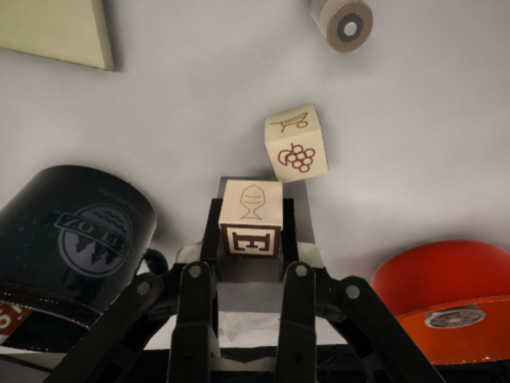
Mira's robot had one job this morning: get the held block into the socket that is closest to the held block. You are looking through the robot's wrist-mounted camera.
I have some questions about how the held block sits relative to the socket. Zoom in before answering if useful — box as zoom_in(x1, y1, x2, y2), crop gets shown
zoom_in(160, 150, 330, 320)
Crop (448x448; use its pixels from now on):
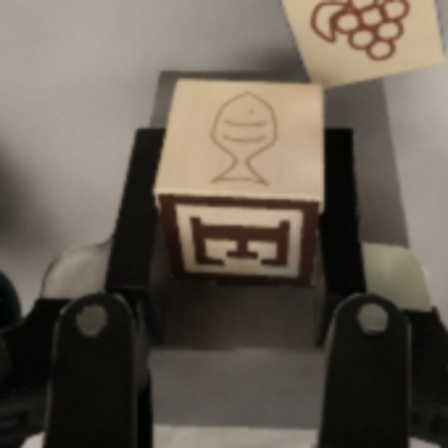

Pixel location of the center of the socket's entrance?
(283, 223)

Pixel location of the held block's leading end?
(246, 224)

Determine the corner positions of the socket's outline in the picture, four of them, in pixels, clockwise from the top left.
(217, 168), (350, 170), (361, 287), (206, 285)

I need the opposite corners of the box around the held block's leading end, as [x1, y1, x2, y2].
[169, 168, 315, 288]

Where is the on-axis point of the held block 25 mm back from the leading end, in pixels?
(244, 148)

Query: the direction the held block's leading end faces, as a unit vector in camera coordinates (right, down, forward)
[0.01, 0.70, 0.71]

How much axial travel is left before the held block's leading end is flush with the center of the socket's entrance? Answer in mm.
1 mm

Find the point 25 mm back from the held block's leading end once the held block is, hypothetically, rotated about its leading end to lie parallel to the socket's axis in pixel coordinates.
(243, 146)

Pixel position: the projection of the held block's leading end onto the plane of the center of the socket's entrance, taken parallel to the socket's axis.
(246, 225)

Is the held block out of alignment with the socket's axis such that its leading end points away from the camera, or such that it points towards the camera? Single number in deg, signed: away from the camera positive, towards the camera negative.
1

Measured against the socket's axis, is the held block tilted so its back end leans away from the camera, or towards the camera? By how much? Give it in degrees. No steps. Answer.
towards, 1 deg

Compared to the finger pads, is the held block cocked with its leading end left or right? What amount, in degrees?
0 deg

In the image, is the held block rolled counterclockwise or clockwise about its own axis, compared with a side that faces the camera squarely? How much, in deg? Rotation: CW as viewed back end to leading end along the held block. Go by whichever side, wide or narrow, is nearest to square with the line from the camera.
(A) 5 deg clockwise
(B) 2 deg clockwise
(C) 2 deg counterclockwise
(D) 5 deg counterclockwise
A

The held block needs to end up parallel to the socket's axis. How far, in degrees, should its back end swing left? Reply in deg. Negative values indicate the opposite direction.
1

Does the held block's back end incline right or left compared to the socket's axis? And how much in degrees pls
right, 1 deg

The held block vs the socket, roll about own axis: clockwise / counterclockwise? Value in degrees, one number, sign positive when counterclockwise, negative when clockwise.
-2

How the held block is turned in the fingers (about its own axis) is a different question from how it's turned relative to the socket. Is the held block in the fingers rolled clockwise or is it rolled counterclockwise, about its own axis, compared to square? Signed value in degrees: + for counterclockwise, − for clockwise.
-2

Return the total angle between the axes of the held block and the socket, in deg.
1 deg
